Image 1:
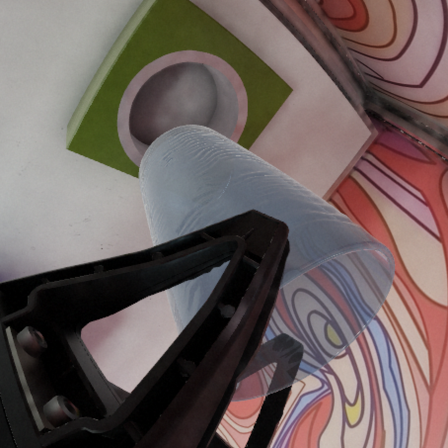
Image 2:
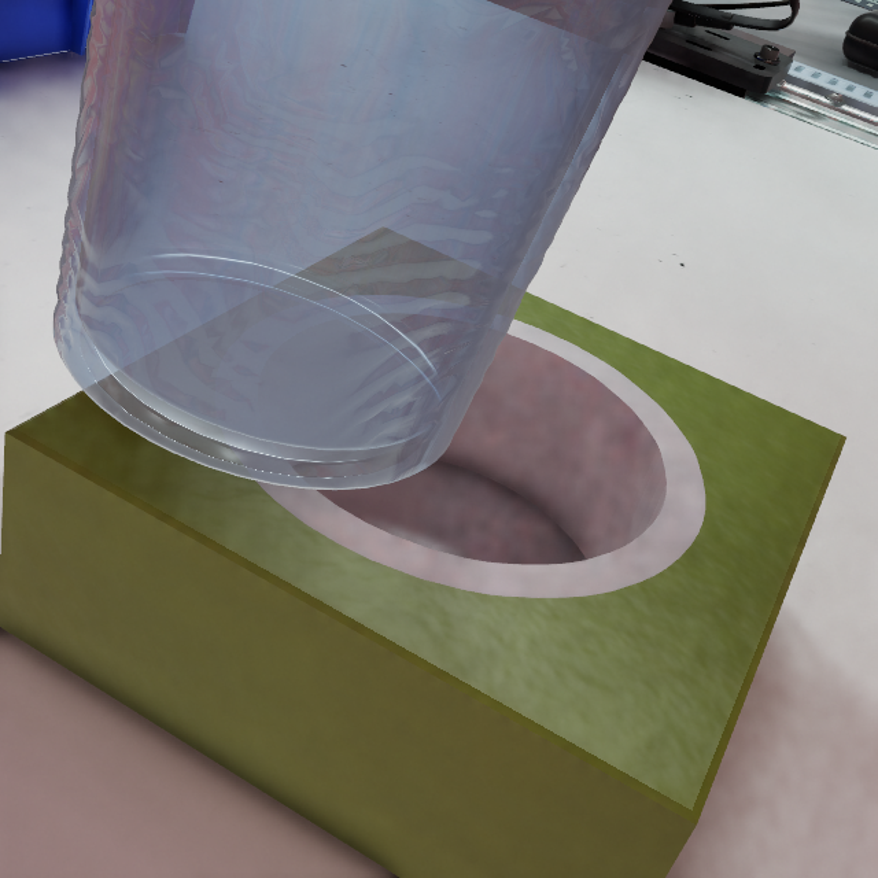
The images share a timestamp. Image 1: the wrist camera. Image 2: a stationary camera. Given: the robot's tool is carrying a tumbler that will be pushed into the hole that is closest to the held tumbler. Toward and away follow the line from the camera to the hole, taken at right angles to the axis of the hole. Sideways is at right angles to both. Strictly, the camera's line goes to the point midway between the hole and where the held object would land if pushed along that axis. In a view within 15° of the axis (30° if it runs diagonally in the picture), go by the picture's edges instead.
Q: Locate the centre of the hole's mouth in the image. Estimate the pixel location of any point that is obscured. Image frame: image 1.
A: [186, 118]
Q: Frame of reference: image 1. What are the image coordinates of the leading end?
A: [187, 172]
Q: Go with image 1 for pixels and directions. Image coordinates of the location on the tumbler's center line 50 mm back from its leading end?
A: [213, 208]
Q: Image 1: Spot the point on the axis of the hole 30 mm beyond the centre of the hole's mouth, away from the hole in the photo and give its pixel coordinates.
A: [204, 137]
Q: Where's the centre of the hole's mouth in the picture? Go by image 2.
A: [466, 422]
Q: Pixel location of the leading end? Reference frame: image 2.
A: [261, 370]
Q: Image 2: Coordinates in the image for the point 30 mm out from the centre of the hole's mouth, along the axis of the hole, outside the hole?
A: [513, 272]
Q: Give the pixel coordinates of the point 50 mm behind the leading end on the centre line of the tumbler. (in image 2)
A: [350, 81]
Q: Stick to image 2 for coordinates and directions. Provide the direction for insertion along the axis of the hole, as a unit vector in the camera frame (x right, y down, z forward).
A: [-0.24, 0.80, 0.55]
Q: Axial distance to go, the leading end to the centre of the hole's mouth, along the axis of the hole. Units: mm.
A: 5 mm
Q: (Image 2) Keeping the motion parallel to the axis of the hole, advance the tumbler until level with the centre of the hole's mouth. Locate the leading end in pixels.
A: [257, 394]
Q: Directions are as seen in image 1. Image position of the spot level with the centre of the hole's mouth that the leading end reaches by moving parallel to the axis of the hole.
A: [185, 168]
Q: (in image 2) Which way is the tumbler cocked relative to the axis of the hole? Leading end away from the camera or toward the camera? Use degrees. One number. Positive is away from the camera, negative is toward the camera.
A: -4.0
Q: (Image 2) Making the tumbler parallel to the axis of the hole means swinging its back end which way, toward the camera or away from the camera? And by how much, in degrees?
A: toward, 4.0 degrees
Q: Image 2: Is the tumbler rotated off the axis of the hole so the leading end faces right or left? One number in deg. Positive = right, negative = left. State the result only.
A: -5.5
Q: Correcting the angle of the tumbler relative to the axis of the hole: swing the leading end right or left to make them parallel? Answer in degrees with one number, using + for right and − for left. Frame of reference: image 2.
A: 5.5
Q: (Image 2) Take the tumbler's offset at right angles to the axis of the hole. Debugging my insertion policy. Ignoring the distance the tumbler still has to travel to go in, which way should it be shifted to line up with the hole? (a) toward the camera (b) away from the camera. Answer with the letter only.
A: b
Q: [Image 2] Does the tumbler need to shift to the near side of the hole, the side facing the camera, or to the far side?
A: far
